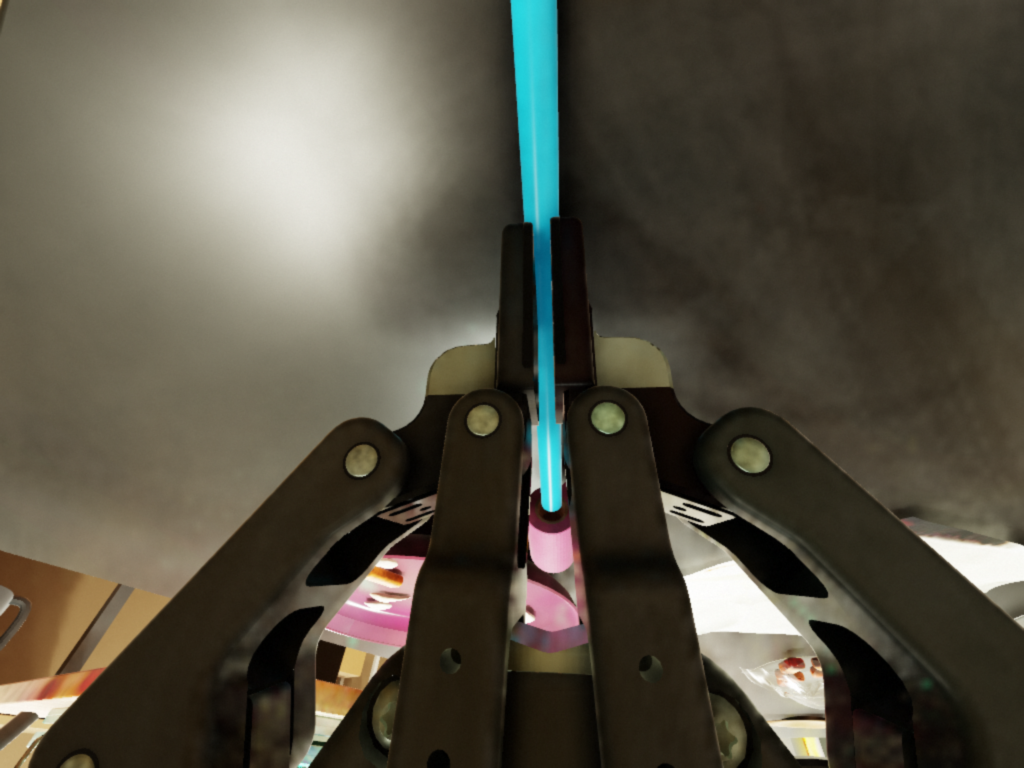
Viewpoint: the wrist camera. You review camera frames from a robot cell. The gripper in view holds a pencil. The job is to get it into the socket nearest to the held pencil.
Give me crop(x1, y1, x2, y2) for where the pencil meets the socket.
crop(520, 440, 620, 540)
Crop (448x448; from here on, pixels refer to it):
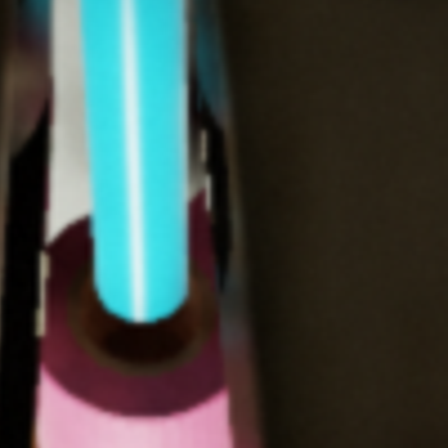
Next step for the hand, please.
Swing the pencil's tail end 6.6° nearer to the camera, pivoting on its leading end. Then push it straight in.
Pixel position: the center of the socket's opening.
[140, 306]
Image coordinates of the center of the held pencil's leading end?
[141, 284]
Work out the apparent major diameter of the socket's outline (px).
125 px
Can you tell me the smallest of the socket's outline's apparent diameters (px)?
114 px
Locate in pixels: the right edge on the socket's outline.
[203, 305]
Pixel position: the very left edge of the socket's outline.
[78, 306]
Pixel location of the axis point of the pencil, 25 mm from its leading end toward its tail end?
[134, 71]
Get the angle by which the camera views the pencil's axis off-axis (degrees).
35.3°
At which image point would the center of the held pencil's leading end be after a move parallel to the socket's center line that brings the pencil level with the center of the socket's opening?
[142, 307]
